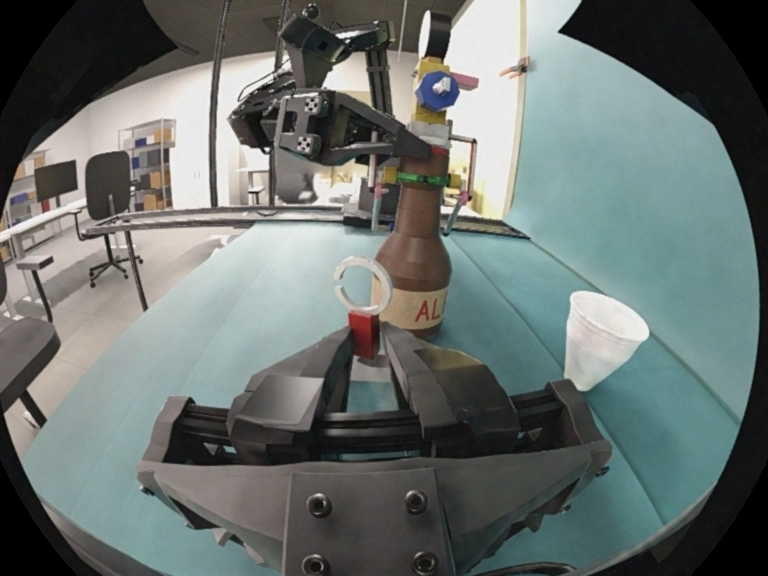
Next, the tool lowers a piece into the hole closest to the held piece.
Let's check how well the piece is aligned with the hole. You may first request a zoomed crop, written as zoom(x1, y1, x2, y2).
zoom(290, 230, 480, 420)
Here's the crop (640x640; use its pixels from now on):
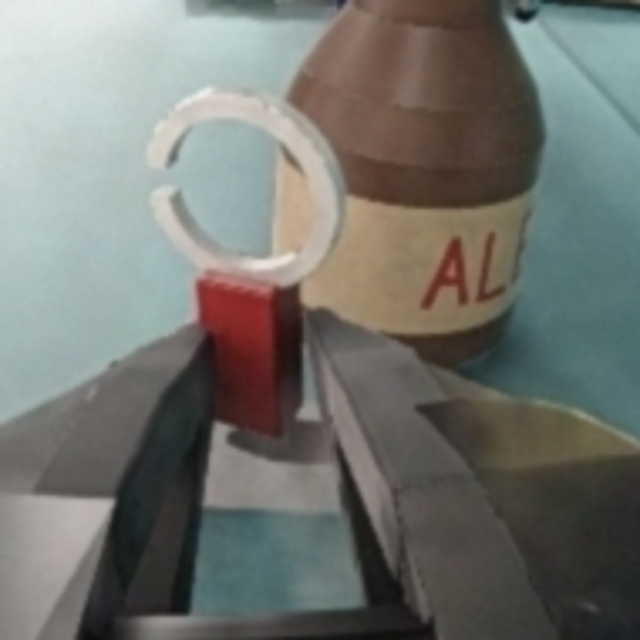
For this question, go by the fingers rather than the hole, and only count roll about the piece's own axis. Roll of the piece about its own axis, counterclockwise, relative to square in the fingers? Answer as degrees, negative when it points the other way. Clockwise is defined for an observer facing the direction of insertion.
-26
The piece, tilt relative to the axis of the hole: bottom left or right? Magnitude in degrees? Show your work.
Bottom at (256, 414)
50 mm back along its center line: (240, 141)
If it were straight, that would be at (271, 141)
The difference has a component of 31.2 px left
At about 6.92 px/mm, that's 31.2 / 6.92 = 4.5 mm
Its top leans asin(4.5 / 50) = 5° that way, so its bottom points right
Final answer: Right, 5°
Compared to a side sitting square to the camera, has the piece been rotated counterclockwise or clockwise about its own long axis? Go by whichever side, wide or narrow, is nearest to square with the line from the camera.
Clockwise
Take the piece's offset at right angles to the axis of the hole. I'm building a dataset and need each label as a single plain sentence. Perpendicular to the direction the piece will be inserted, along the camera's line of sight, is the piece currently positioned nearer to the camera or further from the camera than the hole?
It is positioned nearer to the camera.
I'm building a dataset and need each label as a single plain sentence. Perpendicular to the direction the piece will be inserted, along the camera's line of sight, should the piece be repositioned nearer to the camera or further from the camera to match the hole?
It should be repositioned further from the camera.
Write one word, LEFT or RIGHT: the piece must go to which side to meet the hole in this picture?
RIGHT
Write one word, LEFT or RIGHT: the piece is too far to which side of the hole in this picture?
LEFT
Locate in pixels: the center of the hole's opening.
(309, 441)
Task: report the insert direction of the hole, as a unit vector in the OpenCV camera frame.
[-0.07, 0.90, 0.43]
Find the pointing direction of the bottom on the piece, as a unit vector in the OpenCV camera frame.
[0.02, 0.90, 0.44]
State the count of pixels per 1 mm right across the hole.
5.7
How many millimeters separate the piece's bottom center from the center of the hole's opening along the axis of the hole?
7.7 mm
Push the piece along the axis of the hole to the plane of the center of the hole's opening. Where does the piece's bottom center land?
(254, 448)
